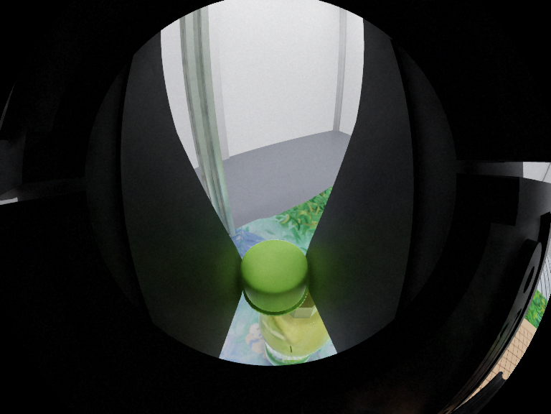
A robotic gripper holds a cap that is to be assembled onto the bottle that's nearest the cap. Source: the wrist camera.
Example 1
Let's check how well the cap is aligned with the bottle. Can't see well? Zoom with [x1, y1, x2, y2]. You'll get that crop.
[180, 200, 360, 380]
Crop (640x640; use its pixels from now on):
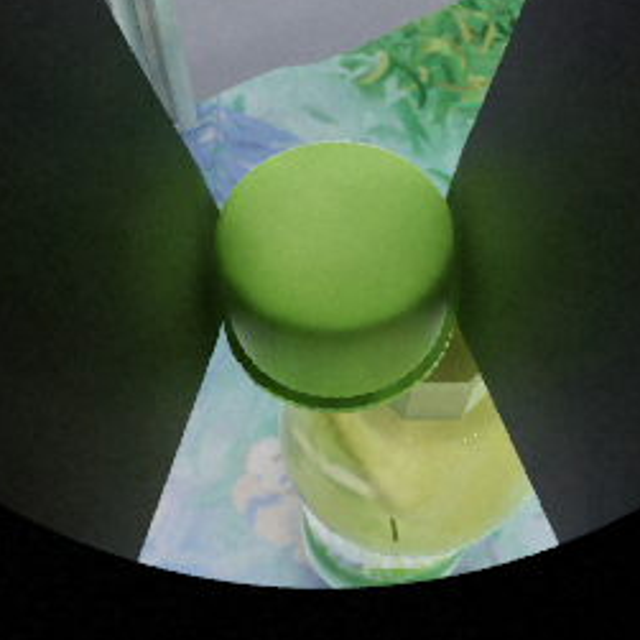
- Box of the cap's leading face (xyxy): [223, 214, 454, 414]
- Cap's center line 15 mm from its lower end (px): (335, 247)
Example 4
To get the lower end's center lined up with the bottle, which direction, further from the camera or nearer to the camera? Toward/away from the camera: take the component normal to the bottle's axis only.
Further
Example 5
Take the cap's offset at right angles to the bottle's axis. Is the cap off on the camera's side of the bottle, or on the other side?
the camera's side
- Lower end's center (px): (338, 306)
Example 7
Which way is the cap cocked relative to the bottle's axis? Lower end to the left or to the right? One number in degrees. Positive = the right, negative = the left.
1
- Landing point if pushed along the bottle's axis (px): (340, 368)
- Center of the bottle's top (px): (439, 325)
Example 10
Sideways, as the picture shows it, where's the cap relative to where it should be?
Too far left
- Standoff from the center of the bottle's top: 2.27 cm
